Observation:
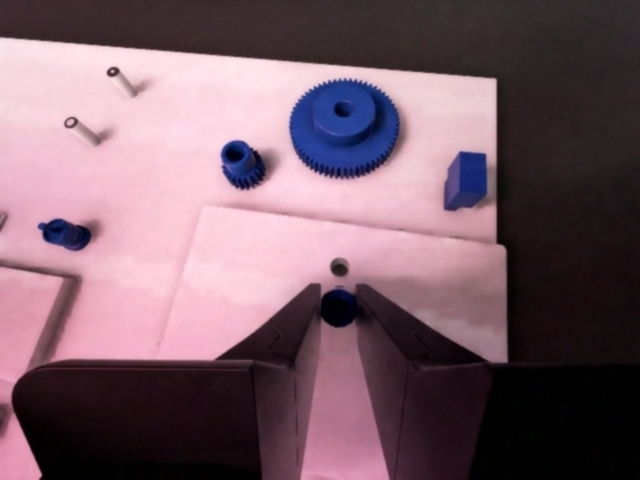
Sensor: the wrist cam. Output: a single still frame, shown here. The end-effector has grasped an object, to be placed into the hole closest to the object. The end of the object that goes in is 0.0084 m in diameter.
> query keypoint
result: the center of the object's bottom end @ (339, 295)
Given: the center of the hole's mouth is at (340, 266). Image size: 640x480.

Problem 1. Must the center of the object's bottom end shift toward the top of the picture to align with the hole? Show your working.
Lower end at (339, 295), hole at (340, 266)
Gap along the axis ≈ 9.2 mm
Pushed straight in, it lands at (339, 297)
Its miss has a component of 30.6 px toward the bottom of the picture
Scale that way ≈ 2.15 px/mm
Offset = 30.6 / 2.15 = 14.2 mm
=> Yes

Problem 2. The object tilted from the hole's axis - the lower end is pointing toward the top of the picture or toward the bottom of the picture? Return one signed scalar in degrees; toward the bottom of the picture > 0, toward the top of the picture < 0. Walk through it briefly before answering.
Lower end at (339, 295)
20 mm back along its center line: (339, 303)
If it were straight, that would be at (339, 288)
The difference has a component of 14.3 px toward the bottom of the picture
At about 2.79 px/mm, that's 14.3 / 2.79 = 5.1 mm
Its tail end leans asin(5.1 / 20) = 15° that way, so its lower end points toward the top of the picture
=> -15
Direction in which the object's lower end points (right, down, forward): [0.07, 0.04, 1.00]
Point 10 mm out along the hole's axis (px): (340, 262)
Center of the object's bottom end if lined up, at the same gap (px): (340, 262)
